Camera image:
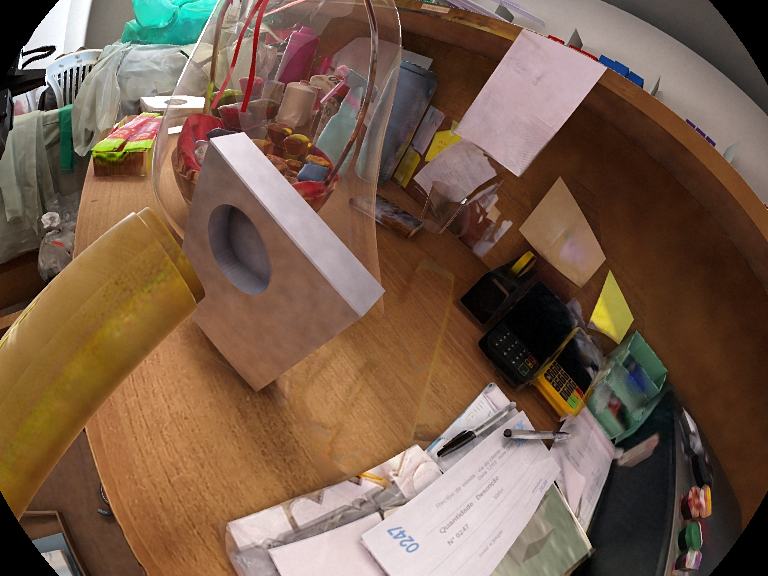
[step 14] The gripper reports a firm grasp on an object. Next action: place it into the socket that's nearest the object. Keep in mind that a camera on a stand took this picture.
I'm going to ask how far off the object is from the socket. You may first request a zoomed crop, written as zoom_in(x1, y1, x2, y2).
zoom_in(20, 70, 380, 430)
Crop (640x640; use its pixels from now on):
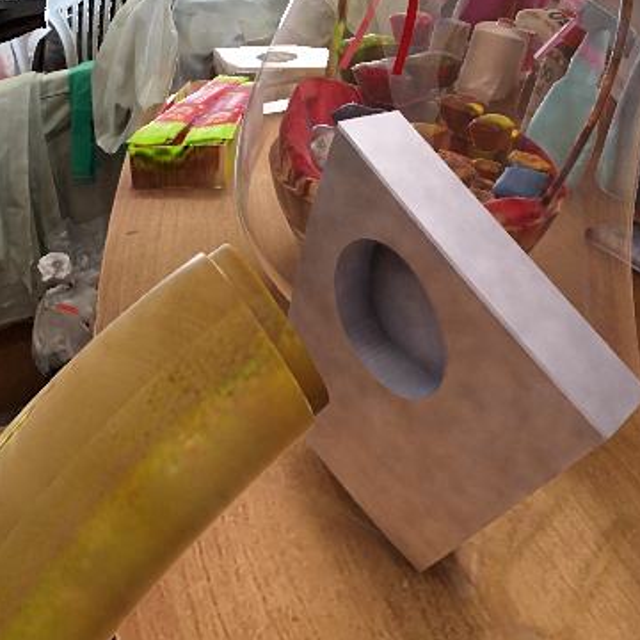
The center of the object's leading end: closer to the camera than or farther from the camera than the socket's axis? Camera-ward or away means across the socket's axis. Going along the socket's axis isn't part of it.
Closer
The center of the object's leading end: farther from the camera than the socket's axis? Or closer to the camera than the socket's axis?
Closer
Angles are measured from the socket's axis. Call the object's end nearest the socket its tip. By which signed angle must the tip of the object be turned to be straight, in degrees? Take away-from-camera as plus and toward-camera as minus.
+12°
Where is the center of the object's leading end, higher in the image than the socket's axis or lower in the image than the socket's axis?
Higher
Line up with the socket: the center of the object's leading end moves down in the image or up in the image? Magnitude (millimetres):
Down, 11.7 mm
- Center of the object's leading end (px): (272, 327)
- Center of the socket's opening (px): (384, 323)
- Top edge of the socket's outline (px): (349, 243)
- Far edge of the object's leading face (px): (262, 334)
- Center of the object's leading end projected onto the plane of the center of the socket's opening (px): (394, 267)
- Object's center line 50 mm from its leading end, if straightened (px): (68, 455)
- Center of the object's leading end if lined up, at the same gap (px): (276, 386)
